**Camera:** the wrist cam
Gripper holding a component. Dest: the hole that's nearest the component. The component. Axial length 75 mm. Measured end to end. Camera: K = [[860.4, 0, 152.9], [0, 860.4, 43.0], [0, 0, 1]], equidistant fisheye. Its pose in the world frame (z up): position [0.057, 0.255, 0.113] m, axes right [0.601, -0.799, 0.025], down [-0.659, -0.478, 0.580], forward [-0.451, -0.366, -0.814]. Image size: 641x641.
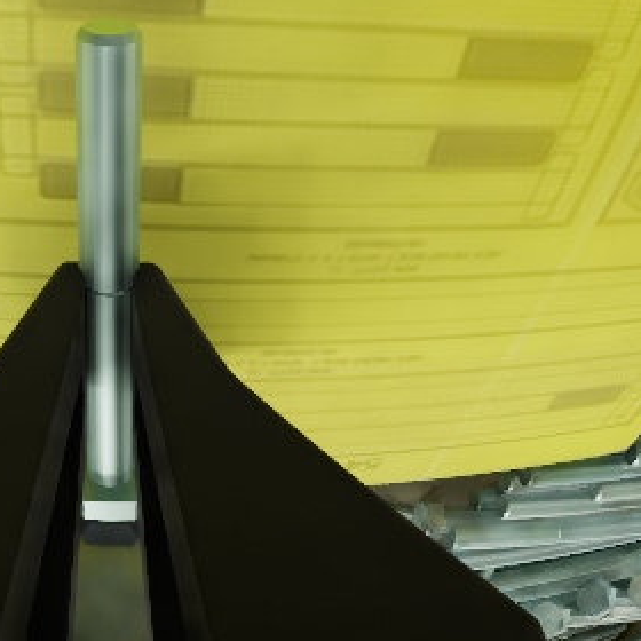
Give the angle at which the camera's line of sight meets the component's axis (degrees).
40.7
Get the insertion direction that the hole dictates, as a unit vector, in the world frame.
[-0.83, -0.56, 0.00]
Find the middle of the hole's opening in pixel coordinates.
(110, 510)
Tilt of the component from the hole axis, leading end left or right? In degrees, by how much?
1.6° right
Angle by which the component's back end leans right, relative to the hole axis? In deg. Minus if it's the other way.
-1.6
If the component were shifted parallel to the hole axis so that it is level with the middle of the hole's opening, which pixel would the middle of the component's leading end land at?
(109, 537)
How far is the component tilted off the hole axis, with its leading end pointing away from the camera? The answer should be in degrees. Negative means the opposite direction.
-16.0
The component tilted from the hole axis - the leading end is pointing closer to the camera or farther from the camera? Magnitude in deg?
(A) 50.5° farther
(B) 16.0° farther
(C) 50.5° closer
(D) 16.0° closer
D
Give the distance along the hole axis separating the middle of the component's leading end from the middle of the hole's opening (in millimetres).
20
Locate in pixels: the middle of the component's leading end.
(110, 492)
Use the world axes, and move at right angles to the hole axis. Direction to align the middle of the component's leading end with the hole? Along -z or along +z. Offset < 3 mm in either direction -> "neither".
-z
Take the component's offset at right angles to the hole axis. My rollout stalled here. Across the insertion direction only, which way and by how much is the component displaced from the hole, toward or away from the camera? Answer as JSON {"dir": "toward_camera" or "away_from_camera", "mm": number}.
{"dir": "toward_camera", "mm": 5}
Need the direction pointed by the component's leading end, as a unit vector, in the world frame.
[-0.78, -0.55, 0.28]
